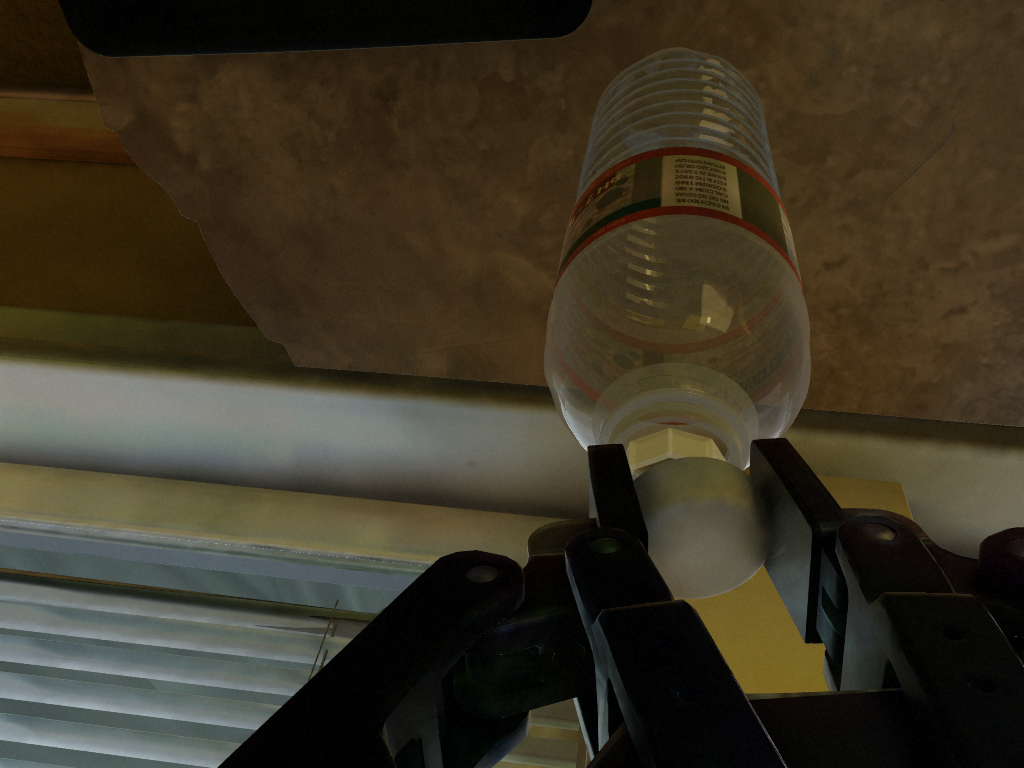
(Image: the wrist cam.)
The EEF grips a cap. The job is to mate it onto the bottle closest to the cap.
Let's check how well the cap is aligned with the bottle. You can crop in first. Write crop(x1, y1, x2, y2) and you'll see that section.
crop(590, 390, 820, 620)
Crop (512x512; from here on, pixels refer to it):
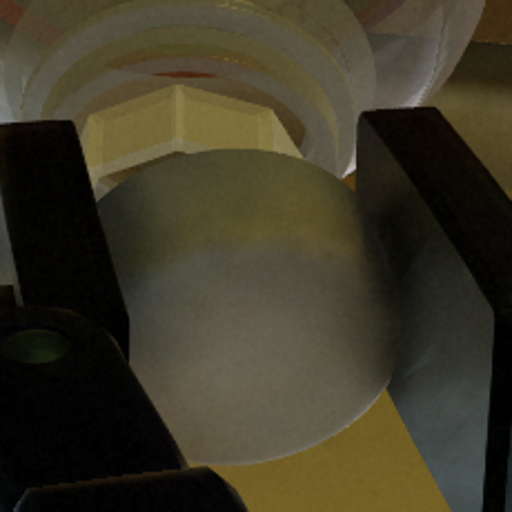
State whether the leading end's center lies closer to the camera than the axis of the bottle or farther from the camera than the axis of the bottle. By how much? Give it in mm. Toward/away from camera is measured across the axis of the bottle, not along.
1 mm closer
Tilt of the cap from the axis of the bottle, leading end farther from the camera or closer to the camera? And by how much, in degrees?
5° farther
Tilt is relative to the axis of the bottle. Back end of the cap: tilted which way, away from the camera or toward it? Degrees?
Toward the camera, 5°
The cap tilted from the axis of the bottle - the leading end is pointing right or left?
left
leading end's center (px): [218, 273]
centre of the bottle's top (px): [185, 231]
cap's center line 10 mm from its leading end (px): [239, 352]
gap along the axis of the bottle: 5 mm
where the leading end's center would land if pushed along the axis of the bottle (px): [218, 228]
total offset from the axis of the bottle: 3 mm
